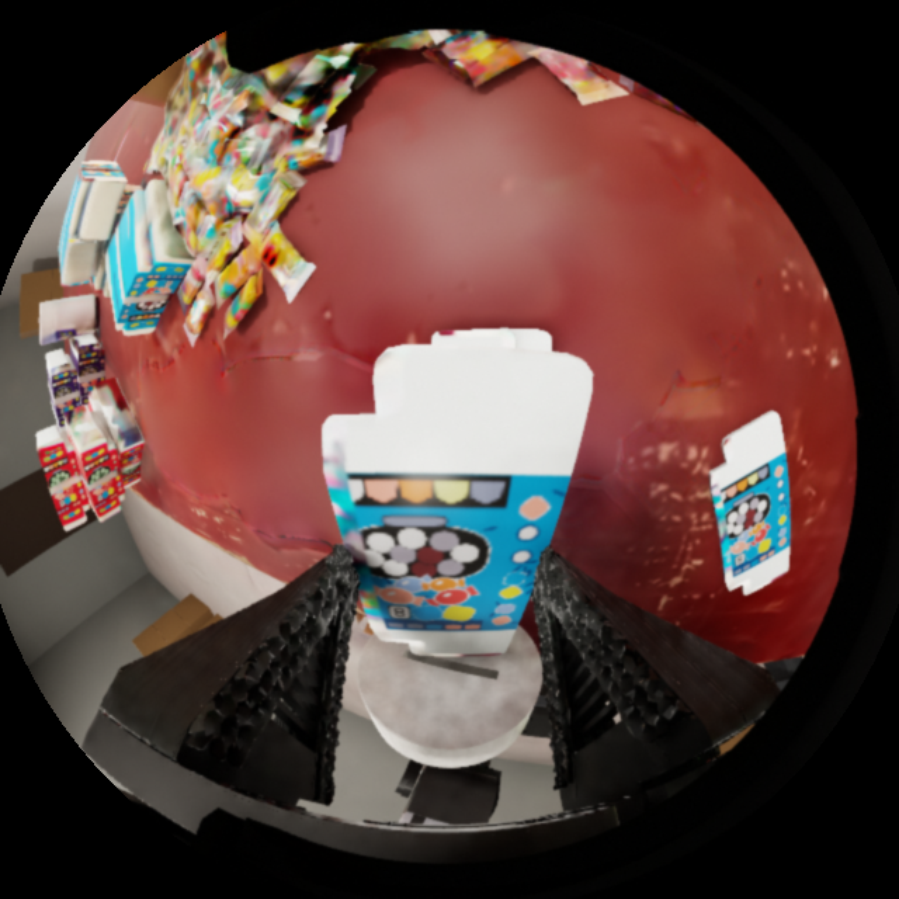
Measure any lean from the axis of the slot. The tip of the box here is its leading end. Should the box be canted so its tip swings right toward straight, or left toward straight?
Right
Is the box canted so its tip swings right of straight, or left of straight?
Left
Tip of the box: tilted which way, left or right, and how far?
3° to the left
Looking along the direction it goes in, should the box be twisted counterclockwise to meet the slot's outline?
No.
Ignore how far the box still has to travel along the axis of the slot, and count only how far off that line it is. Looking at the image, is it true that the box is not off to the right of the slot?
No
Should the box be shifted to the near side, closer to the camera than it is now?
Yes
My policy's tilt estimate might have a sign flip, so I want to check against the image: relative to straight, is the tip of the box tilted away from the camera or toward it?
The tip is tilted away from the camera.
